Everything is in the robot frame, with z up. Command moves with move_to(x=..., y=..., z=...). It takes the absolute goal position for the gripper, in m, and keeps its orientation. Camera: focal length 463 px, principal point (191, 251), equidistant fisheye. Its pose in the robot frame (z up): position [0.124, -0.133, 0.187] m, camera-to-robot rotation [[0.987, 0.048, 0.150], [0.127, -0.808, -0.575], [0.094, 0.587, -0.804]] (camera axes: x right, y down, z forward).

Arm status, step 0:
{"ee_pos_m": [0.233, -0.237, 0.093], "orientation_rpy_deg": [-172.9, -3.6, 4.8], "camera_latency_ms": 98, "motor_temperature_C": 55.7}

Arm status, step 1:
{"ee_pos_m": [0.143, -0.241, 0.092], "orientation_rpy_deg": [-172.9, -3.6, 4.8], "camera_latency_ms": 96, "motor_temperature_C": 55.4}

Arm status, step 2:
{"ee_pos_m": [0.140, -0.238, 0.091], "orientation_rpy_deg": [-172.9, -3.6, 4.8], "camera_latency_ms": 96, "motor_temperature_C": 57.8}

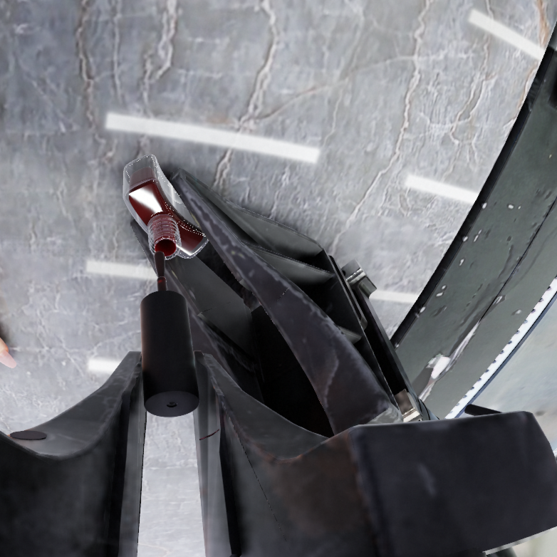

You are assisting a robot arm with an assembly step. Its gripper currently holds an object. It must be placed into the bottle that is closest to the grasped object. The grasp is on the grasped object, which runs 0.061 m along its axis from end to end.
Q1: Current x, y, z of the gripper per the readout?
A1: [0.140, -0.238, 0.091]

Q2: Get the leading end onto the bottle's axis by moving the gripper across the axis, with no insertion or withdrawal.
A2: move_to(x=0.142, y=-0.238, z=0.091)
